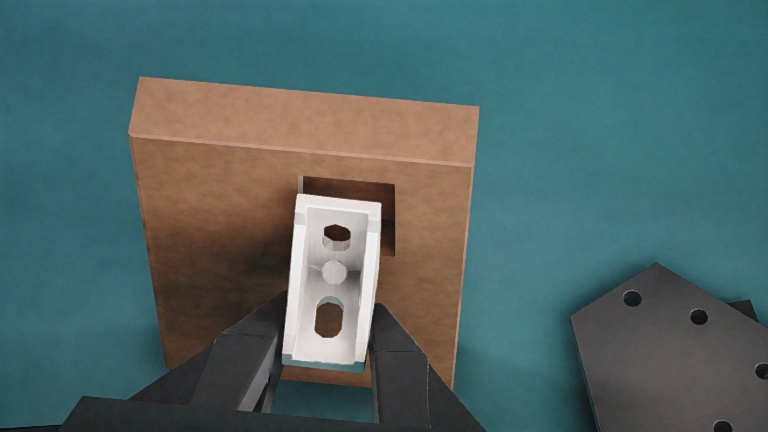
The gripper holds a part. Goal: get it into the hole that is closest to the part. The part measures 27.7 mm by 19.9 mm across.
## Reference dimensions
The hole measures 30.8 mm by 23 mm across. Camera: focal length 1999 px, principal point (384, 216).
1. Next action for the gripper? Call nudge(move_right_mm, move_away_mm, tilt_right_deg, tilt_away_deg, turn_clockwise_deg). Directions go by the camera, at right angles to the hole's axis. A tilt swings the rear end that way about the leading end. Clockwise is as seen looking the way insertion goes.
nudge(1.5, 2.5, 0, 1, -2)
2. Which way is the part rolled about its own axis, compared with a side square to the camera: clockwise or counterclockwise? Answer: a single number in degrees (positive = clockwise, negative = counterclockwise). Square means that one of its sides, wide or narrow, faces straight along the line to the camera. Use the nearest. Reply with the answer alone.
-2.7
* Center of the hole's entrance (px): (346, 217)
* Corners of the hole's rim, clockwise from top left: (295, 175), (397, 184), (394, 256), (298, 247)
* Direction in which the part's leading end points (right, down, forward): [0.10, -0.83, 0.56]
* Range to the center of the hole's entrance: 45.7 cm
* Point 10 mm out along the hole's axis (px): (341, 254)
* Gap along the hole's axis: 6 mm
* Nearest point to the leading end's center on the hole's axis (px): (343, 239)
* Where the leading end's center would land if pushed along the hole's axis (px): (340, 210)
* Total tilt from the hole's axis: 1.2°
